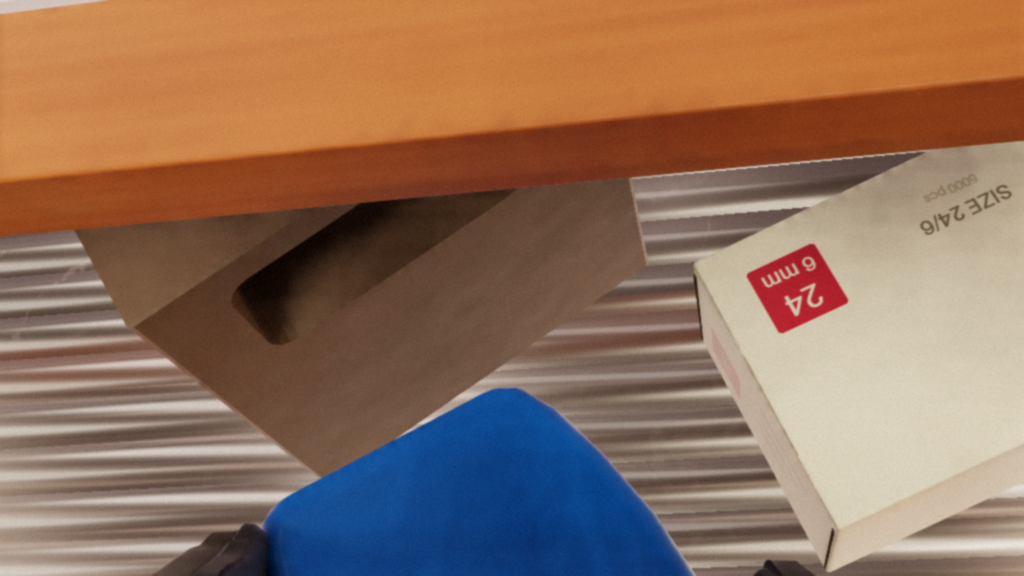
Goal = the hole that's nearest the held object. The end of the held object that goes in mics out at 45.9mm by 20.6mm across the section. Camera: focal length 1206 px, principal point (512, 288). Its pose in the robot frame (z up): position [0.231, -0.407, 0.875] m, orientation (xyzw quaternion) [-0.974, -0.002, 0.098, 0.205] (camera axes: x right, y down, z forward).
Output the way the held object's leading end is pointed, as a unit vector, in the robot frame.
[-0.56, 0.83, -0.04]

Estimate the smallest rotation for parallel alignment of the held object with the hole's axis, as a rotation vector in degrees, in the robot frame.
[2, 1, 2]

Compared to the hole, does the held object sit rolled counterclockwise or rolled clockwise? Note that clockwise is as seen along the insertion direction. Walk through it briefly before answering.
Across its leading end, its midline runs from (263, 535) to (516, 401)
Matched to the hole, that would run from (272, 545) to (512, 389)
So it's rolled about 13° clockwise
=> Clockwise

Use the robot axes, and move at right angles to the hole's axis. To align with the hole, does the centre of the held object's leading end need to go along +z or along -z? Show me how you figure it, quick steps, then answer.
Move right ≈ 16.5 mm, along [0.81, 0.58, -0.04]
Move to the far side ≈ 6.9 mm, along [-0.03, -0.02, -1.00]
z: 16.5 × -0.04 + 6.9 × -1.0 = -7.6 mm
=> -z

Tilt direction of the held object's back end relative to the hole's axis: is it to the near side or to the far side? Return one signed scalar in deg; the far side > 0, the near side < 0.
-2

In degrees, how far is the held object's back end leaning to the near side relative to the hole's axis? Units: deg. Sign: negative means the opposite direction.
2

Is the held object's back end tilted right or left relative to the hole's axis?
Left

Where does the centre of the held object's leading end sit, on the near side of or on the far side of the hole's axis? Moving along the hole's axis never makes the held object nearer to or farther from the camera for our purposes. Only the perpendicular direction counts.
Near side
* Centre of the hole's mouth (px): (384, 235)
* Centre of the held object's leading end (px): (393, 466)
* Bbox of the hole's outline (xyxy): [221, 109, 528, 351]
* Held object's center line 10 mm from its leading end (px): (430, 530)
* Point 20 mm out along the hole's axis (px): (454, 335)
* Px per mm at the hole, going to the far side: 3.5
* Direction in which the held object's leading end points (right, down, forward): [-0.51, -0.72, 0.47]
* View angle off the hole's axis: 59°
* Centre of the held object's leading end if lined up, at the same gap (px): (508, 412)
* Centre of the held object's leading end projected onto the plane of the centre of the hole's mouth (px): (274, 276)
